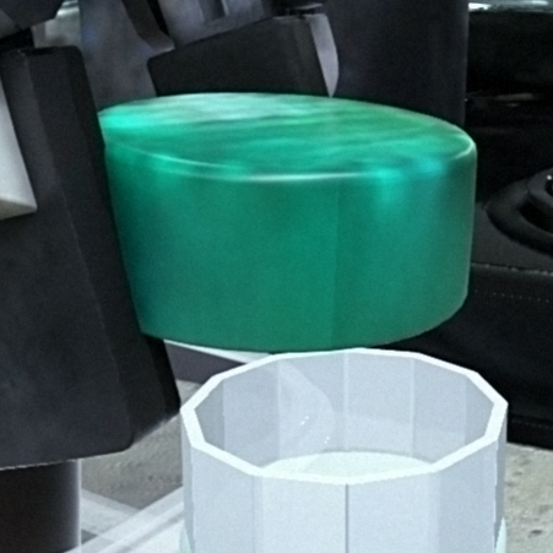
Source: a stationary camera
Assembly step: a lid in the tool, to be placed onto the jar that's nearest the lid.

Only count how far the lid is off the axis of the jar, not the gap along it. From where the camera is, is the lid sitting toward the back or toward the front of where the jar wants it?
back

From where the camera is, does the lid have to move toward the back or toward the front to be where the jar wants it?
front

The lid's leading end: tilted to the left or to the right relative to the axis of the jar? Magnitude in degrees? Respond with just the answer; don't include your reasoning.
left, 3 degrees

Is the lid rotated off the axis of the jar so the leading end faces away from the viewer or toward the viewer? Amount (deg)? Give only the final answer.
away, 2 degrees

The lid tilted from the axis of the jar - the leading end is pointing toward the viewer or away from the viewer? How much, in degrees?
away, 2 degrees

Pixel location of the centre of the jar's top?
[346, 405]

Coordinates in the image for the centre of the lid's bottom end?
[278, 281]

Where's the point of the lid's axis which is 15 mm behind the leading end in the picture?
[284, 148]

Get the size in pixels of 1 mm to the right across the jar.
9.0

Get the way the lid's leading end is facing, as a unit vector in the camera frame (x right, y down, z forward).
[-0.08, 0.97, 0.23]

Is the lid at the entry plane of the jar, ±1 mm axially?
no

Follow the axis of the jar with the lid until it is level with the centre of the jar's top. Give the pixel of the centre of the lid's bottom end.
[279, 398]

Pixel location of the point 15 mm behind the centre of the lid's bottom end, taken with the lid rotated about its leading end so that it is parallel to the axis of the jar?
[276, 147]

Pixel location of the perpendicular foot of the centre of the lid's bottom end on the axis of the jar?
[346, 286]

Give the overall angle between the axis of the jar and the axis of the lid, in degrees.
4 degrees
